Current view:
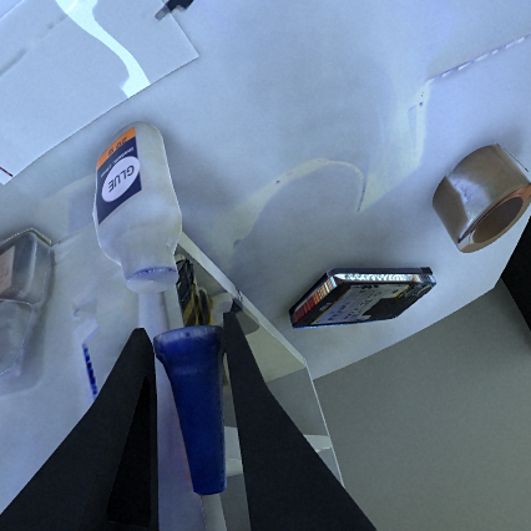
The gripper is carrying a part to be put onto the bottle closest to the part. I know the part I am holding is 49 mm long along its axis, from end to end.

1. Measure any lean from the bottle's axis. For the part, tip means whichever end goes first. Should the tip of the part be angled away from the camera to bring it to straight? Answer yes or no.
yes

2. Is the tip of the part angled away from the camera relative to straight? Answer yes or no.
no

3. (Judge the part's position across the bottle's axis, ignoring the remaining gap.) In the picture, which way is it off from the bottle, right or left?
right

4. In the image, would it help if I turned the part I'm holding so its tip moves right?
No

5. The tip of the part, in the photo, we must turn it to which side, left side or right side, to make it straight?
left

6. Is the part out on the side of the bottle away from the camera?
Yes
